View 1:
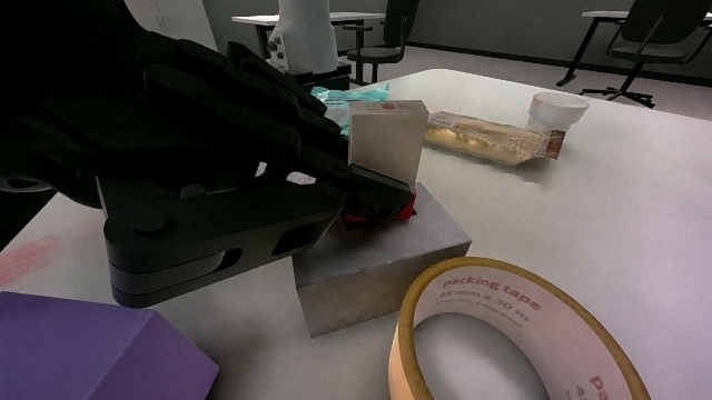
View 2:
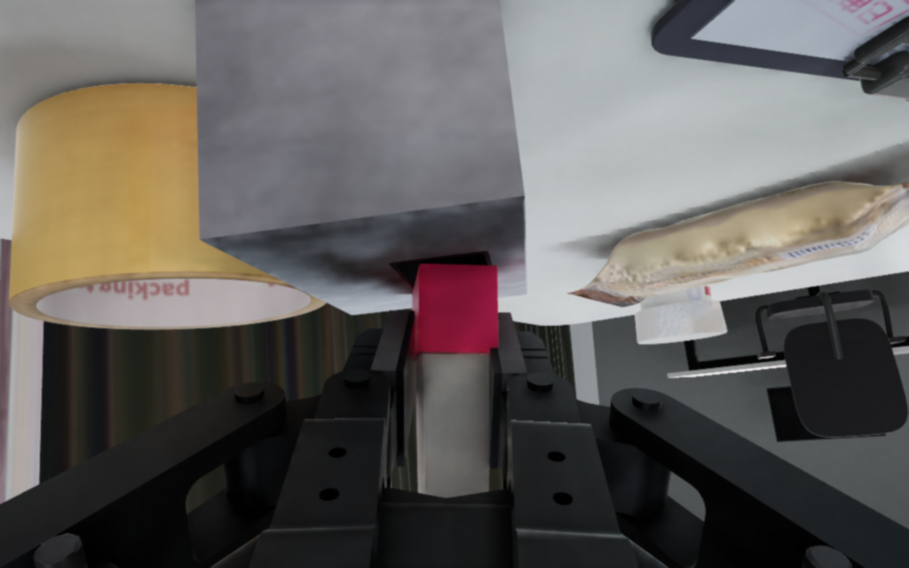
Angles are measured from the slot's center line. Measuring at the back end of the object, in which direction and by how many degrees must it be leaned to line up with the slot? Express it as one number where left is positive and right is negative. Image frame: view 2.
-5.8°

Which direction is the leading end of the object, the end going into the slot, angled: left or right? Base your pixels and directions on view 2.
right

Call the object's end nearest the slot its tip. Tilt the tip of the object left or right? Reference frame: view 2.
Left
